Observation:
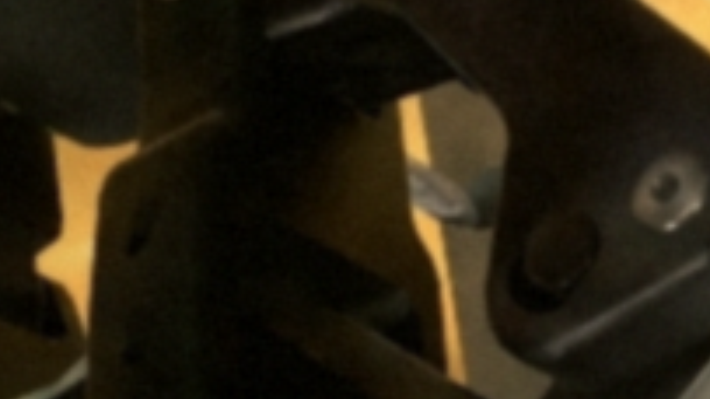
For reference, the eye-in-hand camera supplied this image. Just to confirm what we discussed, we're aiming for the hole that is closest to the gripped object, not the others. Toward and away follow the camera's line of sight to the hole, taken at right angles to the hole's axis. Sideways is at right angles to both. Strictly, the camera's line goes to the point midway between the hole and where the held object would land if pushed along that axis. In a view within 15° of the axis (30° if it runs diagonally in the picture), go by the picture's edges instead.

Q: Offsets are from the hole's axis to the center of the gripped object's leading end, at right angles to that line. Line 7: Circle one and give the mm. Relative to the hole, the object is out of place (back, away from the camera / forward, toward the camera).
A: Forward, toward the camera, 2.6 mm
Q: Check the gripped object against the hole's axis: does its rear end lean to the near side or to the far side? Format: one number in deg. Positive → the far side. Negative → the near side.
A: 3
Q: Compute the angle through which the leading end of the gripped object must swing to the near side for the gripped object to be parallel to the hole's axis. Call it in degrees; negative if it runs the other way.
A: -3
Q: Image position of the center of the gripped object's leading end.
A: (475, 220)
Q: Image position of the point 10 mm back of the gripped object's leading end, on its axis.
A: (431, 193)
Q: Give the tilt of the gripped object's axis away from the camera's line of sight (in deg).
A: 47°
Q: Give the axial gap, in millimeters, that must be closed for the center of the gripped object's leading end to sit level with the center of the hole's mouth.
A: 2.6 mm
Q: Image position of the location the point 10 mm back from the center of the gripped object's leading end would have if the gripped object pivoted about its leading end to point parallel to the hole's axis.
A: (432, 197)
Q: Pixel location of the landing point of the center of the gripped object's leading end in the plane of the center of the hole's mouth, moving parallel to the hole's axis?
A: (485, 226)
